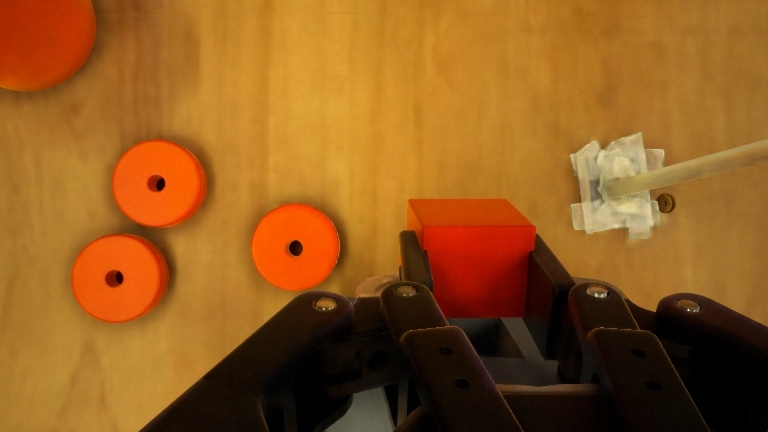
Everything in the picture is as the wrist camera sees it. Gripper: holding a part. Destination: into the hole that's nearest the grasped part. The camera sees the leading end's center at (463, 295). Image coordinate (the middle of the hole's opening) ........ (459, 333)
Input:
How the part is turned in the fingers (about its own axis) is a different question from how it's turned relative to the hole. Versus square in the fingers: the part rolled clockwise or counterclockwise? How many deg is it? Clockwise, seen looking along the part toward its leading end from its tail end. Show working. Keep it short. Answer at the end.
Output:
Across its leading end, its midline runs from (410, 296) to (514, 295)
Square in the fingers, that would run from (410, 295) to (515, 295)
So it's rolled about 2° counterclockwise
Answer: 2° counterclockwise
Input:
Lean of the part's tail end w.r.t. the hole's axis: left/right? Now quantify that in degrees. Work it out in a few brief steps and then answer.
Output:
Leading end at (463, 295)
20 mm back along its center line: (466, 236)
If it were straight, that would be at (469, 234)
The difference has a component of 2.9 px left
At about 3.25 px/mm, that's 2.9 / 3.25 = 0.9 mm
Its tail end leans asin(0.9 / 20) = 3° that way, so its leading end points right
Answer: 3° left
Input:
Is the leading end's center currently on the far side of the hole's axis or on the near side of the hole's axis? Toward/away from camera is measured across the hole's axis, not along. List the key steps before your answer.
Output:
Leading end at (463, 295), hole at (459, 333)
Gap along the axis ≈ 15.4 mm
Pushed straight in, it lands at (458, 341)
Its miss has a component of 8.5 px to the near side
Scale that way ≈ 1.13 px/mm
Offset = 8.5 / 1.13 = 7.5 mm
Answer: near side
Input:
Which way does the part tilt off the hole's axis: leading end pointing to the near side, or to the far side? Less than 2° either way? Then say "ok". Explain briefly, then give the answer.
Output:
If it were straight, the part would be seen about 73° from end-on
It's seen about 66° from end-on
Its tail end leans 73 - 66 = 7° to the near side, so its leading end points to the far side
Answer: far side
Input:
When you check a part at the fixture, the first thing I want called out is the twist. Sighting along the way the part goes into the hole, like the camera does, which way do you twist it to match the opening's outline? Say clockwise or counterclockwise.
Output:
clockwise
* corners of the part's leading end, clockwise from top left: (405, 276), (501, 275), (531, 318), (416, 320)
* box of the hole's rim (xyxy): [403, 311, 527, 358]
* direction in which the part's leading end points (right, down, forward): [-0.01, 0.96, 0.27]
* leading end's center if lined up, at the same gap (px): (464, 289)
